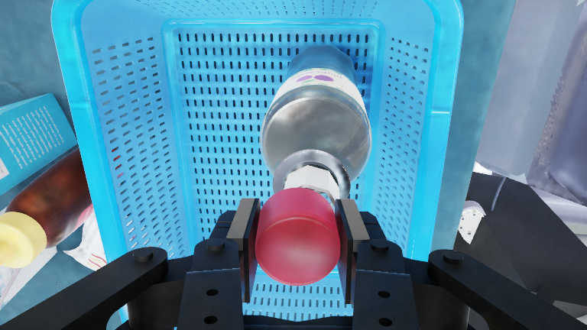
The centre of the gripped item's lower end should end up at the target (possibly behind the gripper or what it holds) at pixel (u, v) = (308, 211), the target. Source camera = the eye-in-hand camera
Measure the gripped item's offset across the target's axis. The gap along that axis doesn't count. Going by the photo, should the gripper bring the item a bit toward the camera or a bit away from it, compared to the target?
A bit toward the camera, 2.7 mm.
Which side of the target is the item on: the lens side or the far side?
the far side
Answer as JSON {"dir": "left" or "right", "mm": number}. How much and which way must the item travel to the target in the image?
{"dir": "right", "mm": 4.1}
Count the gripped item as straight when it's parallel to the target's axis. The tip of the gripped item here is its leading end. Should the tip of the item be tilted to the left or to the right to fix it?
The tip should be tilted to the right.
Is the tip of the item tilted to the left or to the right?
The tip is tilted to the left.
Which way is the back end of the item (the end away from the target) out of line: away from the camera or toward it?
Toward it
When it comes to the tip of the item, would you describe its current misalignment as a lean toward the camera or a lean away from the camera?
Away
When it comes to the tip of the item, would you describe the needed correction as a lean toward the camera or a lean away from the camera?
Toward
